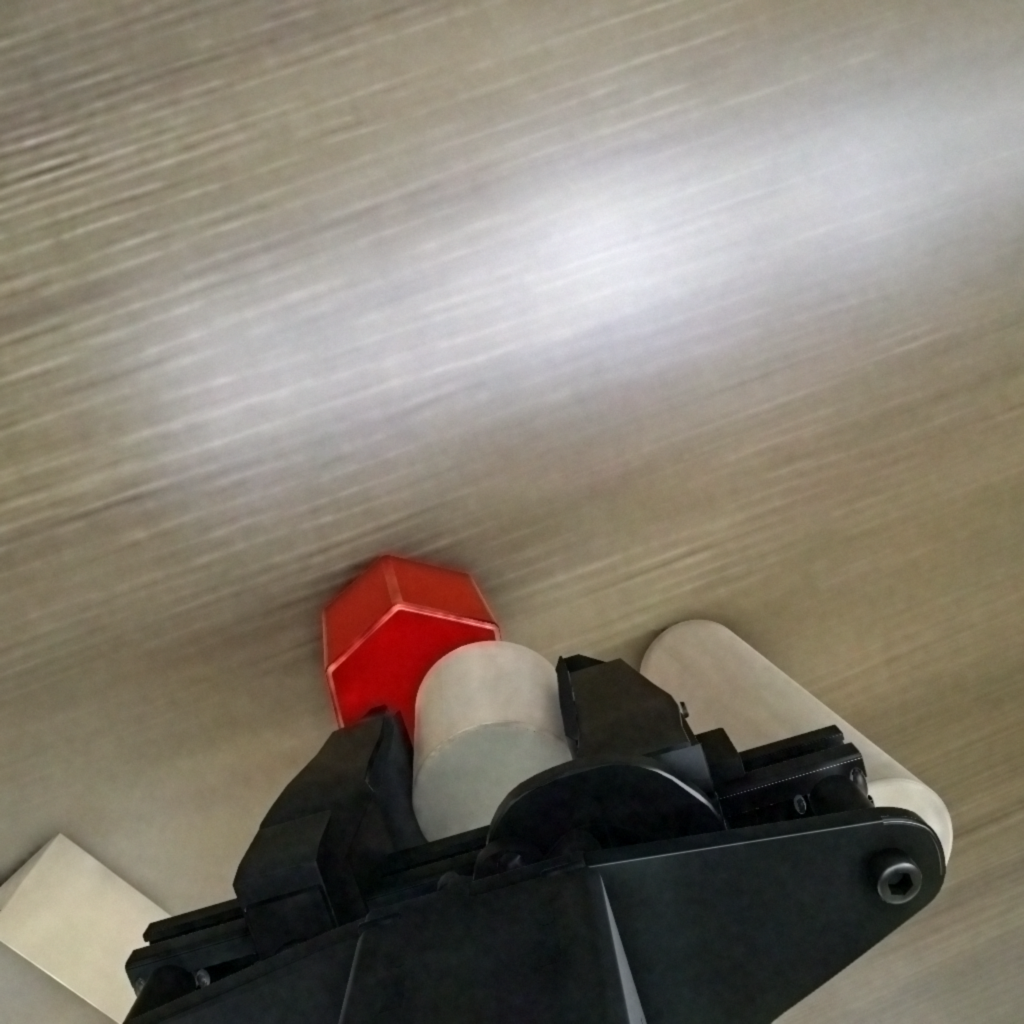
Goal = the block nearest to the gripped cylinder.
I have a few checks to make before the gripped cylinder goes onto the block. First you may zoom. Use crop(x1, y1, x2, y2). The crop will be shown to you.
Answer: crop(190, 500, 680, 990)
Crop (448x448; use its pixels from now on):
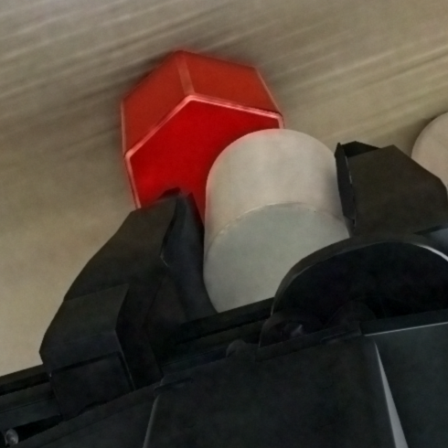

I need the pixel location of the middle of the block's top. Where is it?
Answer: [212, 176]

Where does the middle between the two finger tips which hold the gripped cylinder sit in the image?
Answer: [280, 220]

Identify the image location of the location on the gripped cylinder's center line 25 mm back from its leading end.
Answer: [282, 261]

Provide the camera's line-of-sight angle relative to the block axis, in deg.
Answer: 24°

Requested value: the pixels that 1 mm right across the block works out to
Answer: 4.3

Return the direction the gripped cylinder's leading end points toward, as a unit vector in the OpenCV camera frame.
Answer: [-0.07, -0.33, 0.94]

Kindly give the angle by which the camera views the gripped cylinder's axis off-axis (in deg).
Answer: 31°

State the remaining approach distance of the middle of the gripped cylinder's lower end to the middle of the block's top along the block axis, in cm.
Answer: 2.17 cm

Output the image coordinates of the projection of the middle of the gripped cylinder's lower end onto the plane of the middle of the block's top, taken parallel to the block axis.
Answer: [260, 150]

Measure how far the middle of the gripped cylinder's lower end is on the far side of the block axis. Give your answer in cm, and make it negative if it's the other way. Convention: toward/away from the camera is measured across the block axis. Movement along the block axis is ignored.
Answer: -0.23

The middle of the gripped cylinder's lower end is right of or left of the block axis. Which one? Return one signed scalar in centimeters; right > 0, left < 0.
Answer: 1.24

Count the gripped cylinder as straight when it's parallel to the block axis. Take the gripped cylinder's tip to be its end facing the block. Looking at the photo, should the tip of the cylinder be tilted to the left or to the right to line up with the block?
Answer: To the left.

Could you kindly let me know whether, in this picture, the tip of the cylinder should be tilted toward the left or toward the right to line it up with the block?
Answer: The tip should be tilted toward the left.

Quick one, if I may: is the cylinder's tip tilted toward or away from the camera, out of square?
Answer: Toward
